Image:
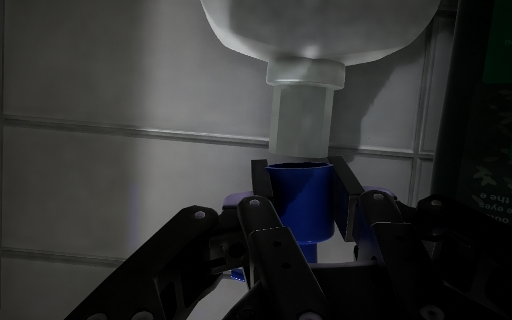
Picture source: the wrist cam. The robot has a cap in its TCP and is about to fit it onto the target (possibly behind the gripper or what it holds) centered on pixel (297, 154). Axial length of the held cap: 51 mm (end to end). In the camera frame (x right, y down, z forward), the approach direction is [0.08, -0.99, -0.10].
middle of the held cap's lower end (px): (298, 165)
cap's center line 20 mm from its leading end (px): (299, 210)
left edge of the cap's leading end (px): (263, 166)
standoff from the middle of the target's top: 4.7 mm

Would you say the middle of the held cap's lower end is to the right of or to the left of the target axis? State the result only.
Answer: right

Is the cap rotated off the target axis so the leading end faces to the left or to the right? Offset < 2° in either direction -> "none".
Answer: left

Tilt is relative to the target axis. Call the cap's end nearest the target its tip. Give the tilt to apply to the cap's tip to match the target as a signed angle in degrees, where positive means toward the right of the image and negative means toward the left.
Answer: +7°

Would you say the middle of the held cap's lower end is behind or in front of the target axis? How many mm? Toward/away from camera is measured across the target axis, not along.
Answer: Unclear from this view: probably between 17.0 mm in front and 6.0 mm behind. I'd look again from closer, or from another side.

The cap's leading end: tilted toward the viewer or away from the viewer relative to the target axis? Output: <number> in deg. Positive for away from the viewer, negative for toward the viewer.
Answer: 0
